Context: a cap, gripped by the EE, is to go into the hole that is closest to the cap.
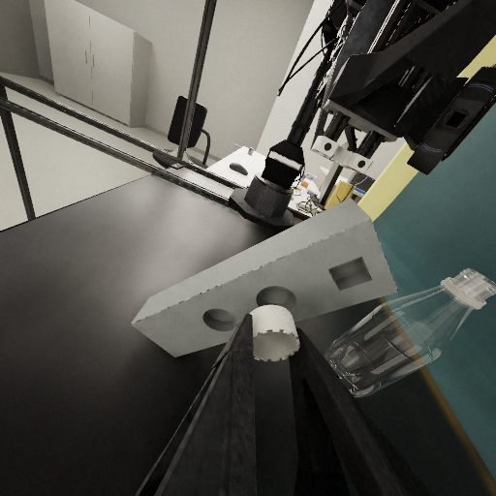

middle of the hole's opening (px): (275, 300)
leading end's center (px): (269, 319)
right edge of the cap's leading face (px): (292, 318)
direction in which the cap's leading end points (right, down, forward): [-0.03, -0.53, 0.85]
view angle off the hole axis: 47°
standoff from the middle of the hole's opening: 25.6 mm
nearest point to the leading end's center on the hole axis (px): (276, 330)
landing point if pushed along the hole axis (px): (269, 291)
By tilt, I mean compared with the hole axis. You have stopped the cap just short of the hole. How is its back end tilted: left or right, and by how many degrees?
Right, 9°
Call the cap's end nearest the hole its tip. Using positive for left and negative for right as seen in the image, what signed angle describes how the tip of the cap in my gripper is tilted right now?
9°
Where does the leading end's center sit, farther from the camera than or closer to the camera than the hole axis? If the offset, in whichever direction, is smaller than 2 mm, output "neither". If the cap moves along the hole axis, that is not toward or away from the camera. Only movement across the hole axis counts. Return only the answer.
closer
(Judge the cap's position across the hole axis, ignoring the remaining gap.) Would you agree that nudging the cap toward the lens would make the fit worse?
Yes
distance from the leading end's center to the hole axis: 11.1 mm
